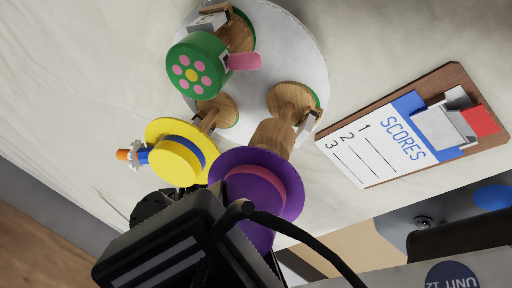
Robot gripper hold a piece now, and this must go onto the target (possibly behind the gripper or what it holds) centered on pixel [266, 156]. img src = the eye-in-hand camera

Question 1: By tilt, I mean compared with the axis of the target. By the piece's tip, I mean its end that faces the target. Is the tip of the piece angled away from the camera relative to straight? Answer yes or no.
yes
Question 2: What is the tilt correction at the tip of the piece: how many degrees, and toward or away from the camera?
14° toward the camera
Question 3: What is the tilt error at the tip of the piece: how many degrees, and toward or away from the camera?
14° away from the camera
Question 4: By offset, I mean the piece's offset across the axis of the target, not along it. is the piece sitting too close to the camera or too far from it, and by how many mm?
too close to the camera, 4 mm
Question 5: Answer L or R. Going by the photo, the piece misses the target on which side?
R
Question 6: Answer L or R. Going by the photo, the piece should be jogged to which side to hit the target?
L
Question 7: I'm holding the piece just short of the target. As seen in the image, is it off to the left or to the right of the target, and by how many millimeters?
To the right, 3 mm
